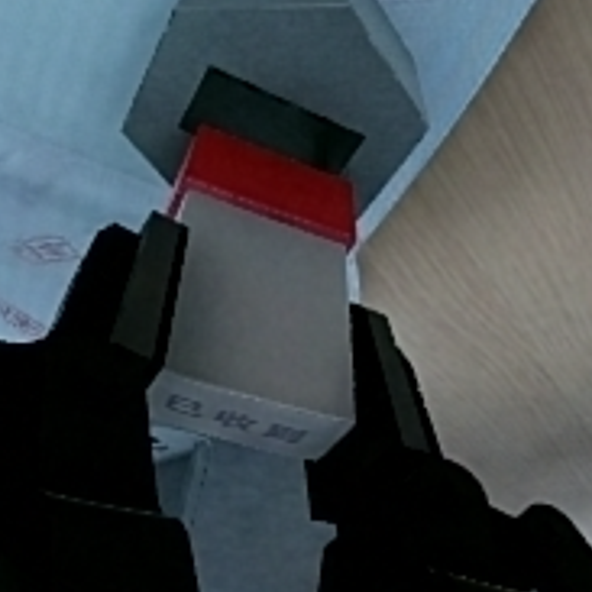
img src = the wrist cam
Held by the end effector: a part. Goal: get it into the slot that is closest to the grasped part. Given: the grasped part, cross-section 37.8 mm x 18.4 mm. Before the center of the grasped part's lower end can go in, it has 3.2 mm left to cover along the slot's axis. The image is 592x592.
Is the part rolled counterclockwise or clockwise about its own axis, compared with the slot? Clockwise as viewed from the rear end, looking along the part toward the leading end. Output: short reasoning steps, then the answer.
Across its leading end, its midline runs from [187, 153] to [336, 210]
Matched to the slot, that would run from [188, 150] to [334, 213]
So it's rolled about 3° counterclockwise
Answer: counterclockwise
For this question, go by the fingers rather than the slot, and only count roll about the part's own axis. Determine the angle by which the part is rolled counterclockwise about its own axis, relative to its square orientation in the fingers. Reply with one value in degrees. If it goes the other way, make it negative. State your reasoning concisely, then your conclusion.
Across its leading end, its midline runs from [187, 153] to [336, 210]
Square in the fingers, that would run from [191, 145] to [331, 216]
So it's rolled about 7° counterclockwise
Answer: 7
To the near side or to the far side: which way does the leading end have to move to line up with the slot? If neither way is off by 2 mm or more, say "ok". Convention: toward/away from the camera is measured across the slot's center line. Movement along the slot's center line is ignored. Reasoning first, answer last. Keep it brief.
Leading end at [263, 183], slot at [270, 133]
Gap along the axis ≈ 3.2 mm
Pushed straight in, it lands at [264, 174]
Its miss has a component of 41.9 px to the far side
Scale that way ≈ 3.4 px/mm
Offset = 41.9 / 3.4 = 12.3 mm
Answer: near side
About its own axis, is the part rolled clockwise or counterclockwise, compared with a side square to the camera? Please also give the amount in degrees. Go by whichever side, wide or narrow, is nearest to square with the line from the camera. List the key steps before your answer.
Across its leading end, its midline runs from [187, 153] to [336, 210]
Square to the camera, that would run from [183, 172] to [343, 192]
So it's rolled about 17° clockwise
Answer: 17° clockwise
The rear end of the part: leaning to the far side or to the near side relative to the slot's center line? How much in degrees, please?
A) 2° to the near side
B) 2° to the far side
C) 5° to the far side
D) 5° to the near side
D
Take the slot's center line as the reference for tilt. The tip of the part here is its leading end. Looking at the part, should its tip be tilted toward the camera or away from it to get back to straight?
toward
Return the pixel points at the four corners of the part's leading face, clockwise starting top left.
[200, 122], [354, 181], [320, 236], [174, 182]
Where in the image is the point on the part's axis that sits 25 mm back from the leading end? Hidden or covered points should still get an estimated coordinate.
[254, 254]
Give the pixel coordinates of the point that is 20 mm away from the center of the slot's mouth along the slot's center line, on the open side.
[262, 190]
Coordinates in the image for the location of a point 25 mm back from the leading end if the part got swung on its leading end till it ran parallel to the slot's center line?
[251, 261]
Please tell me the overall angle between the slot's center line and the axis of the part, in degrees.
5
